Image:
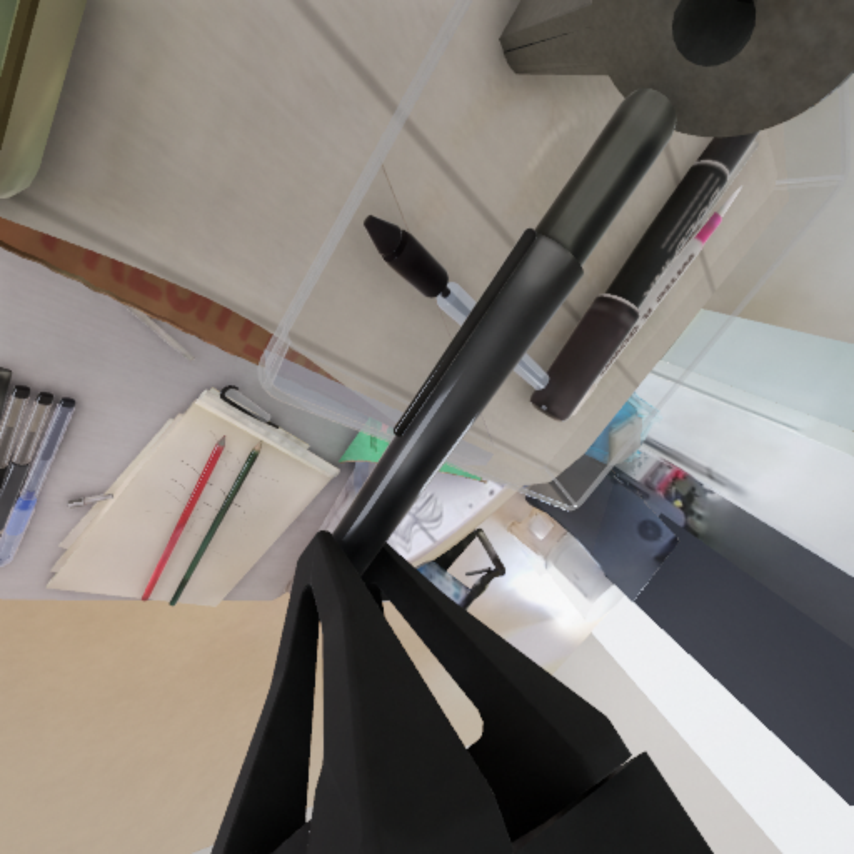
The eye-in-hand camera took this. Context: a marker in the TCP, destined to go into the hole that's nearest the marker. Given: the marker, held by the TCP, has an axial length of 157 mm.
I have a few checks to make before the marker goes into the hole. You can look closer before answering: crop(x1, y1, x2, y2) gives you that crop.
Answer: crop(430, 0, 850, 420)
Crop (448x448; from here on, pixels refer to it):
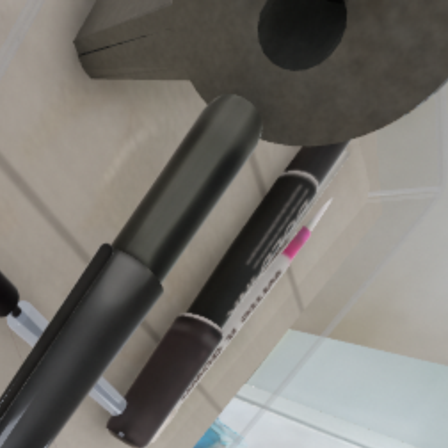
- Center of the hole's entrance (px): (299, 27)
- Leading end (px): (238, 115)
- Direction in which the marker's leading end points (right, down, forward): [0.54, -0.79, -0.29]
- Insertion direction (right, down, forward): [0.55, -0.81, -0.20]
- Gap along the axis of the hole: 1.0 cm
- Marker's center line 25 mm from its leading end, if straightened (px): (155, 237)
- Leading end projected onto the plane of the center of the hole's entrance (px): (273, 64)
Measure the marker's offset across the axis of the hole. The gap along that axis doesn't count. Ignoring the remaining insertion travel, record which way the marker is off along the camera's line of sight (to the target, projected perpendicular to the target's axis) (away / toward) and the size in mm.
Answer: Away, 7 mm
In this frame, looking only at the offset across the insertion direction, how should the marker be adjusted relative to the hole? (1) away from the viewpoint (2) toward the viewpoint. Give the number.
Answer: 2
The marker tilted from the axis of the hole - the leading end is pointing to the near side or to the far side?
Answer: Near side
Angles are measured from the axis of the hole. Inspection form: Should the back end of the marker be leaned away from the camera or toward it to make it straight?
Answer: The back end should be leaned 5° toward the camera.
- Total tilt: 5°
